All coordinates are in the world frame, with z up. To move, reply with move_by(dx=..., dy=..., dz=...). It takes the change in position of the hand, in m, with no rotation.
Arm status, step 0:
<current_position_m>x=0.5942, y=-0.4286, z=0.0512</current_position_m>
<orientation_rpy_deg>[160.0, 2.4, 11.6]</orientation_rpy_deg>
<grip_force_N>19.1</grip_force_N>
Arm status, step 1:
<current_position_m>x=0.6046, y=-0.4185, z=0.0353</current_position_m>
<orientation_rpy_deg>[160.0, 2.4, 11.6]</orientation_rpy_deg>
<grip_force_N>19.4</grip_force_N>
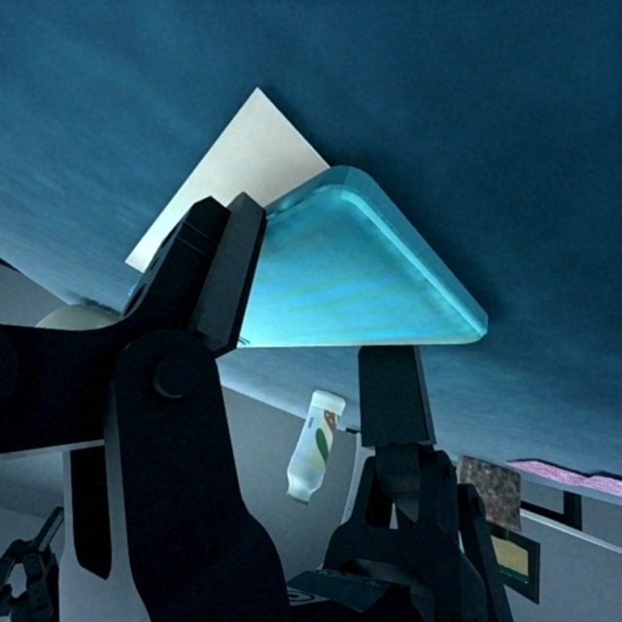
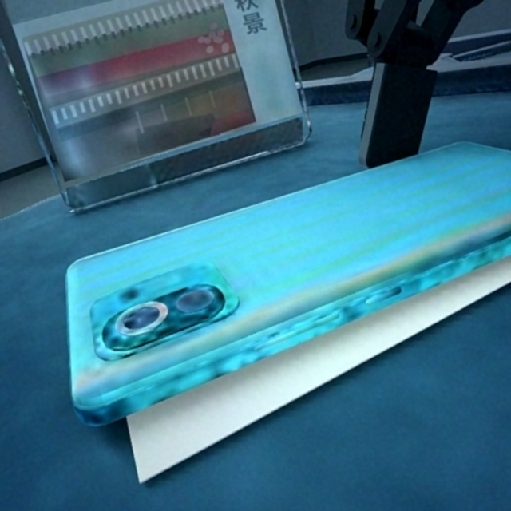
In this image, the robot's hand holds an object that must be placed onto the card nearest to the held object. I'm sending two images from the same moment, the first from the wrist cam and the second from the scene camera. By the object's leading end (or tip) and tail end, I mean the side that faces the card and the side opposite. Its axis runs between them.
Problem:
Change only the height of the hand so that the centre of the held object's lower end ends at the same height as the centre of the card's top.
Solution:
move_by(dx=0.0000, dy=0.0000, dz=-0.0042)
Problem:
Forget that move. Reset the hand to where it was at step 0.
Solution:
move_by(dx=-0.0104, dy=-0.0101, dz=0.0159)
